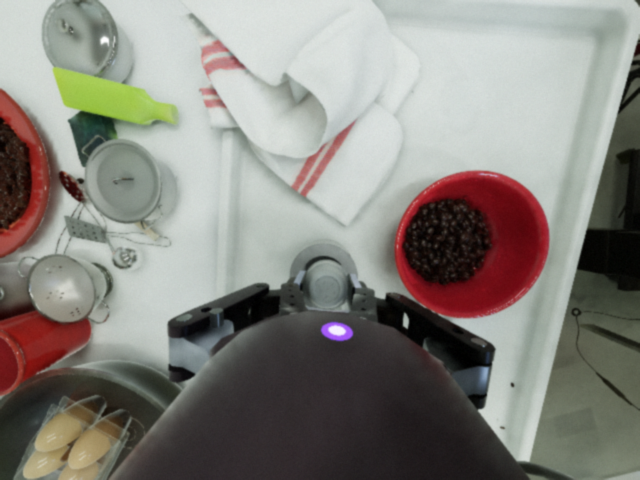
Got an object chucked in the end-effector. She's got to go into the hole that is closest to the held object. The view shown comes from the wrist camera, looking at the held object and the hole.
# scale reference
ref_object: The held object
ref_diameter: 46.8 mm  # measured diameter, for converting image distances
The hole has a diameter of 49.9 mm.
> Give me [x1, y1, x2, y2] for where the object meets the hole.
[250, 220, 370, 340]
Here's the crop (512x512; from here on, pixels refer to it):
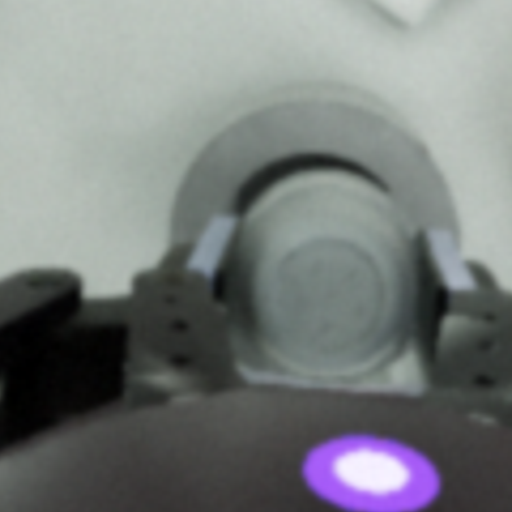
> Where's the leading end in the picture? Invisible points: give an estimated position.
[325, 262]
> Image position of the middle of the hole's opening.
[313, 245]
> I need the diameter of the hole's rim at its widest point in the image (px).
188 px
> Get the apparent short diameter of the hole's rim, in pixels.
181 px
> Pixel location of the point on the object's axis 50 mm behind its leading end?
[326, 281]
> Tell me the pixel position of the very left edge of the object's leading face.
[233, 253]
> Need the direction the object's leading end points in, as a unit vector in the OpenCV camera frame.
[0.03, 0.12, 0.99]
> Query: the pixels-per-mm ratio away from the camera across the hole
3.7
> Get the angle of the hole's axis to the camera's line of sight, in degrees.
17°
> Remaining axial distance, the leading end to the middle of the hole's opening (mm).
Can't tell exactly from this far: roughly 0 to 23 mm. A closer look would help.
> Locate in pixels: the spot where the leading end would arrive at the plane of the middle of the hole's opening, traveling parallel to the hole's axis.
[326, 249]
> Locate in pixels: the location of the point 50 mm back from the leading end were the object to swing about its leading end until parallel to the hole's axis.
[321, 340]
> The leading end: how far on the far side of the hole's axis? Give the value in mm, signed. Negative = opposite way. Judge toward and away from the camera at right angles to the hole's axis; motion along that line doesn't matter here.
1
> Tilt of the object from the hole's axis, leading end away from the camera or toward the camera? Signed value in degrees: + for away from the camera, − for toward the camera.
13
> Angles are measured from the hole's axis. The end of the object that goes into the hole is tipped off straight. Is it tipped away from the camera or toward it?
away
